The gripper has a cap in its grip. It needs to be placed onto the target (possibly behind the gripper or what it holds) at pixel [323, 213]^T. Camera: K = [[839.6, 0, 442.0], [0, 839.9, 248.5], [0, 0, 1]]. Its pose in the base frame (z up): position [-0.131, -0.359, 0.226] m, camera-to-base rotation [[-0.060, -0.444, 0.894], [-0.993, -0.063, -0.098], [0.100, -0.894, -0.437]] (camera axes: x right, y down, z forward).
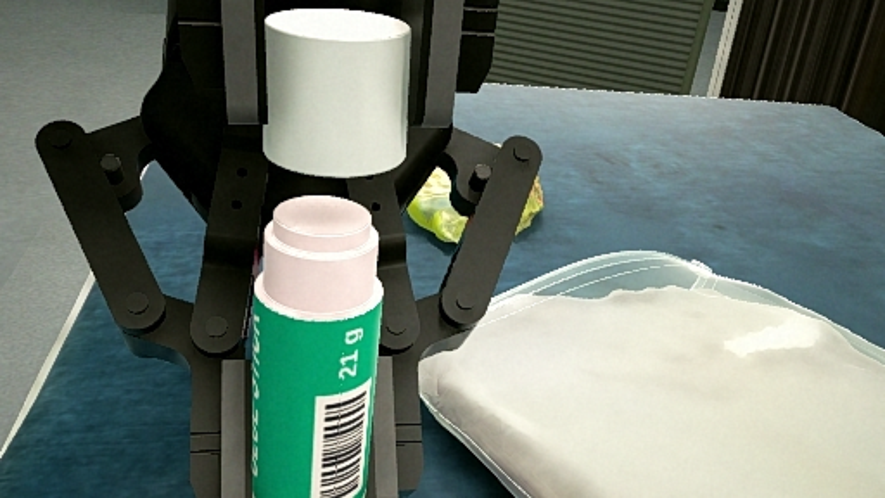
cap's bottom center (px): (335, 152)
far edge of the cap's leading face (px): (335, 129)
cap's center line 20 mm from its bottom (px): (337, 44)
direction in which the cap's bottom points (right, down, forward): [-0.08, 0.90, 0.44]

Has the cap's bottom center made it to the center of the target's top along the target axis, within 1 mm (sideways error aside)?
no
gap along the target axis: 13 mm
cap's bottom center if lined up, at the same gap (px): (325, 149)
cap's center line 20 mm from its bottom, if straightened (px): (340, 44)
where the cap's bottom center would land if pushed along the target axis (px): (332, 216)

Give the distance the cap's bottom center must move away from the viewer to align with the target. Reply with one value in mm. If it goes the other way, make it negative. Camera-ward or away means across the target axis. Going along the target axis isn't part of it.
1

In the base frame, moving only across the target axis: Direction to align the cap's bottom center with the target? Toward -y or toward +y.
+y

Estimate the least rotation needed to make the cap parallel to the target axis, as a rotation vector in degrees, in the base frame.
[1, 0, 0]

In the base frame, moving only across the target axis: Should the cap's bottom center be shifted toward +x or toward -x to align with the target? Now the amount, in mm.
+x, 1 mm

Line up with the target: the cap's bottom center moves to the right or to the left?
left

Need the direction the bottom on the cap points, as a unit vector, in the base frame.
[0.00, -0.02, -1.00]

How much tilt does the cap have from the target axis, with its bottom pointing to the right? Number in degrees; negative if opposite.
1
